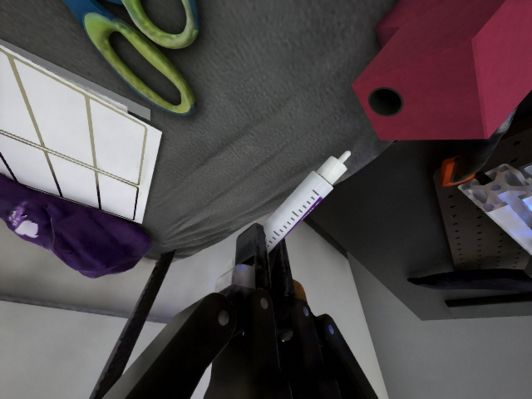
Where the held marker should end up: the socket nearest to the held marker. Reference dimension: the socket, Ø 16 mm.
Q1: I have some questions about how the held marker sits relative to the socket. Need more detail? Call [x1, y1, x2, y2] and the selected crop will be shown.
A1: [290, 0, 480, 190]
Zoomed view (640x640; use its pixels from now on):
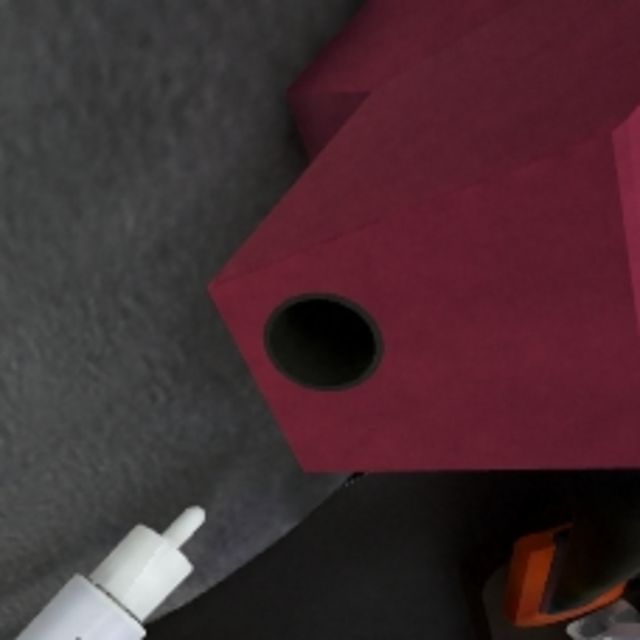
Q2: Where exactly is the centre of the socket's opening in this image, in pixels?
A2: [319, 345]
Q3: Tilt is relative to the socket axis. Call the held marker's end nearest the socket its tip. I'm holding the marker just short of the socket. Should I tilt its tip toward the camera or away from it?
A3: Away from the camera.
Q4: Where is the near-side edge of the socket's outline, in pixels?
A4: [350, 308]
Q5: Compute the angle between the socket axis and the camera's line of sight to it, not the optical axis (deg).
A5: 49.6
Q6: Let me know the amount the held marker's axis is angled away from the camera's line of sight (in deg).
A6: 75.6
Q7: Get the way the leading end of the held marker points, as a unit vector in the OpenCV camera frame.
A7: [0.64, -0.73, -0.25]
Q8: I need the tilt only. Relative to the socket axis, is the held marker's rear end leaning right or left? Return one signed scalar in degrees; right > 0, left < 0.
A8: -3.2
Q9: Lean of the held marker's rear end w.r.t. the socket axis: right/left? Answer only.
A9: left
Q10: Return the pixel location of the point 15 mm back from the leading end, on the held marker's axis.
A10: [131, 581]
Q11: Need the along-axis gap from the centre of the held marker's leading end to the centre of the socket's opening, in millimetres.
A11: 31.6
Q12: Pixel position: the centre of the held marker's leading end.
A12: [201, 509]
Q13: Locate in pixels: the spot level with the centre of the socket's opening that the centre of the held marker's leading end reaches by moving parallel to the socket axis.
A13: [334, 353]
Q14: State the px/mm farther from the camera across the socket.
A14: 5.5
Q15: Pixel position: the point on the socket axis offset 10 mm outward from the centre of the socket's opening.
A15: [277, 394]
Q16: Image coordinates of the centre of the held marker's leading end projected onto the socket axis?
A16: [186, 499]
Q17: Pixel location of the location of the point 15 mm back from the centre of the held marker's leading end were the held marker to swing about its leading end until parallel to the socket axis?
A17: [138, 581]
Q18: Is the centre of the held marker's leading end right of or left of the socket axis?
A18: right
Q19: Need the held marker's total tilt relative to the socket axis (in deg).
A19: 12.9
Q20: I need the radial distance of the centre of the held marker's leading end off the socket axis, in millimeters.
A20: 2.7
